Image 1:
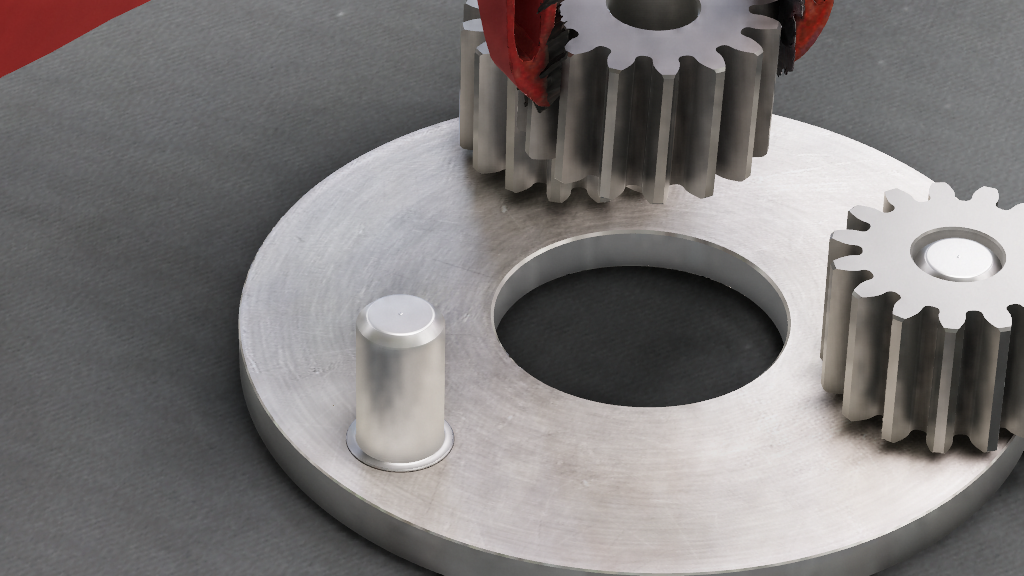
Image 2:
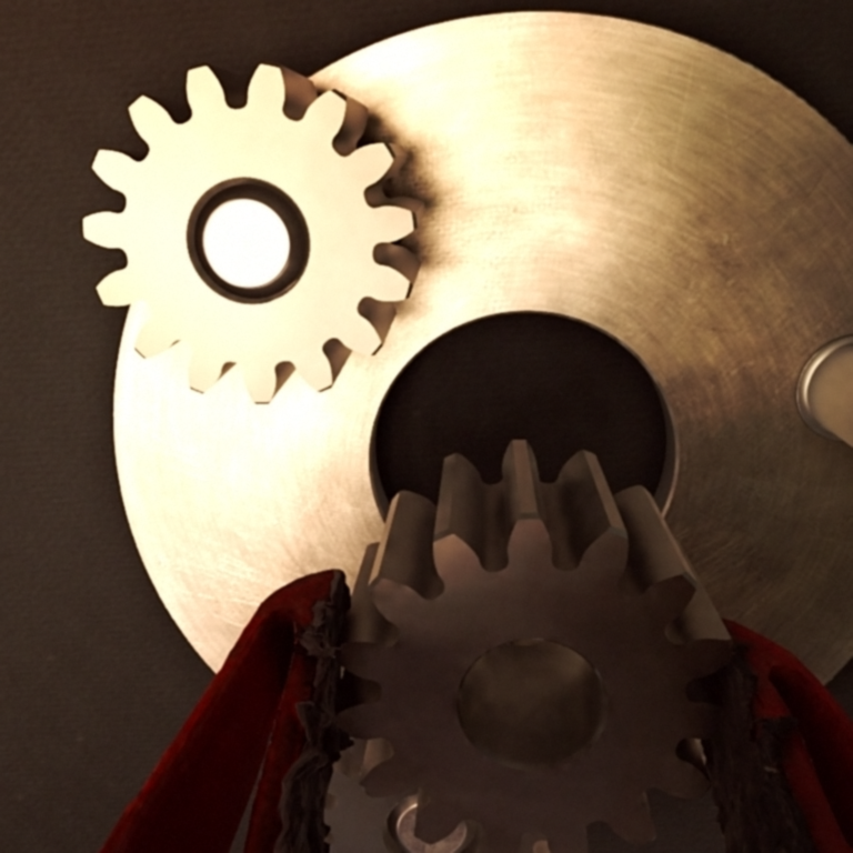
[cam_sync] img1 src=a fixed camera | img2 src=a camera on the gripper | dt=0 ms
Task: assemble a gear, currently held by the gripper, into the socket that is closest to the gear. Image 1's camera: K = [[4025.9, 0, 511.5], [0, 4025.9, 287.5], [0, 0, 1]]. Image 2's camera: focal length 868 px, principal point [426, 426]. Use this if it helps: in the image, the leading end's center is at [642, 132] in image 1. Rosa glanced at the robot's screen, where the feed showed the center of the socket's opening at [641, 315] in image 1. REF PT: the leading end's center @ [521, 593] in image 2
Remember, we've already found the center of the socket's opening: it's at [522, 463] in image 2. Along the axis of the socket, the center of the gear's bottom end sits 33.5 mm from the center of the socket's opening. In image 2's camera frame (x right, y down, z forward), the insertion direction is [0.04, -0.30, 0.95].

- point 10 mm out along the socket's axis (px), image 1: [643, 268]
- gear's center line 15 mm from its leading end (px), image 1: [649, 57]
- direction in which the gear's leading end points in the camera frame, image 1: [-0.05, 0.80, 0.59]
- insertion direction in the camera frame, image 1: [-0.02, 0.81, 0.59]
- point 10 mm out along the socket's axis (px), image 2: [526, 485]
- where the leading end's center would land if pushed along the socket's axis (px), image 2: [508, 497]
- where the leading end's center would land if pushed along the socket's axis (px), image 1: [635, 294]
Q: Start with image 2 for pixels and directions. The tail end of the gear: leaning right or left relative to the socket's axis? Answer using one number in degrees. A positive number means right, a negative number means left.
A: -1
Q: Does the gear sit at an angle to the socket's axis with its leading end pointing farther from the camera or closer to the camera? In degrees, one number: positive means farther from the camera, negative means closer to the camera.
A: +1
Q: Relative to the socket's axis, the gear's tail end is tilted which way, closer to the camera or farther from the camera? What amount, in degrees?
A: 1 degree closer
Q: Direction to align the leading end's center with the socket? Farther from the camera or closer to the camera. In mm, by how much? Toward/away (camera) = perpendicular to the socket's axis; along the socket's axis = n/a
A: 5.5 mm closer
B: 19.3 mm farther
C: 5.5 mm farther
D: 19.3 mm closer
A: A
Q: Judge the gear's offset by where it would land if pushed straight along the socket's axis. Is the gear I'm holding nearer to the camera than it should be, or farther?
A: It's farther than it should be.
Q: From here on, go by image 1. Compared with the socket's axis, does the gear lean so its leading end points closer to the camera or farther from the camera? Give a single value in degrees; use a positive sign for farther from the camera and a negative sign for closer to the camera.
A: +1
